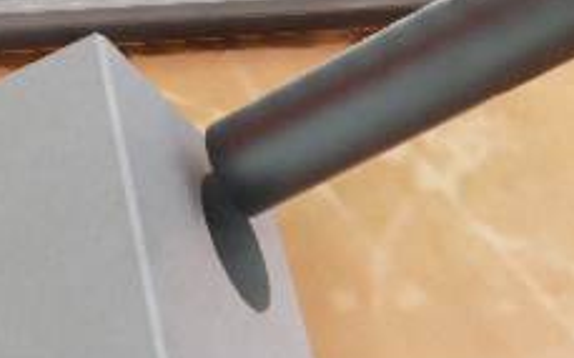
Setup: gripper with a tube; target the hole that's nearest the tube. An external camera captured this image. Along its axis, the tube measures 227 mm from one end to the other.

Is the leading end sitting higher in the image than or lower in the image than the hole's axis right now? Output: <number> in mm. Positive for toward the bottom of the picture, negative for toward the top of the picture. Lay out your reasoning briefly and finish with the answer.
Leading end at x=233, y=170, hole at x=237, y=242
Gap along the axis ≈ 4.4 mm
Pushed straight in, it lands at x=197, y=186
Its miss has a component of 67.0 px toward the top of the picture
Scale that way ≈ 9.18 px/mm
Offset = 67.0 / 9.18 = 7.3 mm
Final answer: -7.3
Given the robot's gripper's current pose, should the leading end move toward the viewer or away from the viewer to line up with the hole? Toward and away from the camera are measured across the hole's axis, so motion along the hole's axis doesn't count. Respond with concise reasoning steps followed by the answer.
Leading end at x=233, y=170, hole at x=237, y=242
Gap along the axis ≈ 4.4 mm
Pushed straight in, it lands at x=197, y=186
Its miss has a component of 13.4 px toward the viewer
Scale that way ≈ 2.75 px/mm
Offset = 13.4 / 2.75 = 4.9 mm
Final answer: away
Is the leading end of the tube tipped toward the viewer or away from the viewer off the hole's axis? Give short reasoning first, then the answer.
If it were straight, the tube would be seen about 75° from end-on
It's seen about 69° from end-on
Its back end leans 75 - 69 = 6° toward the viewer, so its leading end points away from the viewer
Final answer: away
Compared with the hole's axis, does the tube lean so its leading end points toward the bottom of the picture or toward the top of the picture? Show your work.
Leading end at x=233, y=170
20 mm back along its center line: x=399, y=83
If it were straight, that would be at x=406, y=94
The difference has a component of 11.4 px toward the top of the picture
At about 9.94 px/mm, that's 11.4 / 9.94 = 1.1 mm
Its back end leans asin(1.1 / 20) = 3° that way, so its leading end points toward the bottom of the picture
Final answer: down
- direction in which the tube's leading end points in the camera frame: [-0.87, 0.41, 0.26]
